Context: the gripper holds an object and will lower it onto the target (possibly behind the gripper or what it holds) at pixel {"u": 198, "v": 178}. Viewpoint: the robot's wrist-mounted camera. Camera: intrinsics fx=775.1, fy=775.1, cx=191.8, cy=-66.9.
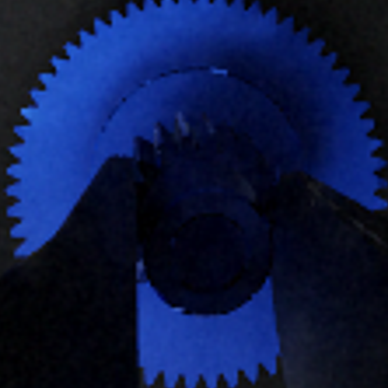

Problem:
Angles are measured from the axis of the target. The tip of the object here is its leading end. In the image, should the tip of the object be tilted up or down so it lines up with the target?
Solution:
down

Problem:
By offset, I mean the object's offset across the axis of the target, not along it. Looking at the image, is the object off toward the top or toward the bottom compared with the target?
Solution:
It's off toward the bottom of the image.

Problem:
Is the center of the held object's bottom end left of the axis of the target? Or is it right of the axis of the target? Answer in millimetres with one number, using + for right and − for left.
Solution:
-1

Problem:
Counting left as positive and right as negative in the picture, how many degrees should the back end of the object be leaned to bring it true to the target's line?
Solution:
5°

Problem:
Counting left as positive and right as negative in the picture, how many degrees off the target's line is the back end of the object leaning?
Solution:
-5°
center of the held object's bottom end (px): (191, 189)
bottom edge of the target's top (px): (199, 298)
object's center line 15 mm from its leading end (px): (204, 234)
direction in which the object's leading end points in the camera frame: [-0.10, -0.04, 0.99]

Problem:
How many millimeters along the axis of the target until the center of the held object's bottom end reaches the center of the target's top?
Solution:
Can't tell exactly when looking along the axis: about 0 to 9 mm. A look from the side would settle it.
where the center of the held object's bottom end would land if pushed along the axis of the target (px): (191, 188)
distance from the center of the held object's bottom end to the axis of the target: 2 mm
